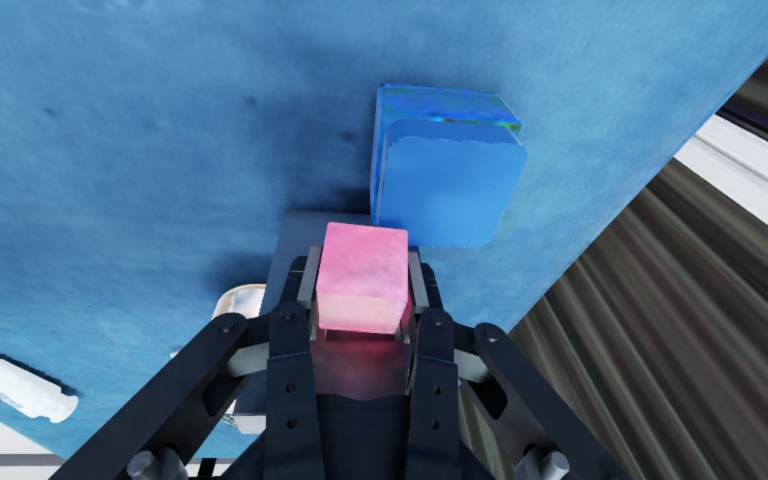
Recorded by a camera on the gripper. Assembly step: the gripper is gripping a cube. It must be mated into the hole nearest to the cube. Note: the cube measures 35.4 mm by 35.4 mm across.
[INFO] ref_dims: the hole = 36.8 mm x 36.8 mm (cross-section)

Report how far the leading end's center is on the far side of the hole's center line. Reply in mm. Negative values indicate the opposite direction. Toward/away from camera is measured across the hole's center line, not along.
0.2
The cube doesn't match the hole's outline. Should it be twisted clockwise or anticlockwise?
anticlockwise
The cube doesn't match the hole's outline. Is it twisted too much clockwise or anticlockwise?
clockwise
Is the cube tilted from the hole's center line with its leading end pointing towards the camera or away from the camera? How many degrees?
10° away
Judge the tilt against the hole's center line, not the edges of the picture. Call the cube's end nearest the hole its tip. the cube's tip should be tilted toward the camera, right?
yes
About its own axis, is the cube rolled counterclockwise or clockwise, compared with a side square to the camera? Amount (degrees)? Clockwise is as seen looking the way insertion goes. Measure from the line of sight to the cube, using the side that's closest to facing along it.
2° counterclockwise
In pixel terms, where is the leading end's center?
(360, 297)
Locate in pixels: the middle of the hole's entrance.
(363, 308)
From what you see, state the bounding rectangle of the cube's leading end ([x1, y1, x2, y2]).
[318, 264, 395, 335]
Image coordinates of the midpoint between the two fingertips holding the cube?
(362, 271)
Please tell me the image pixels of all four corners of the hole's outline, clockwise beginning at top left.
(329, 279), (395, 281), (401, 341), (324, 340)
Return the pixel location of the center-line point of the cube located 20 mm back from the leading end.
(362, 277)
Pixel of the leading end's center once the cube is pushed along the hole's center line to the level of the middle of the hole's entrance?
(359, 307)
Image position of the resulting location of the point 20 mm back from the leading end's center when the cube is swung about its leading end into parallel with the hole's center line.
(363, 271)
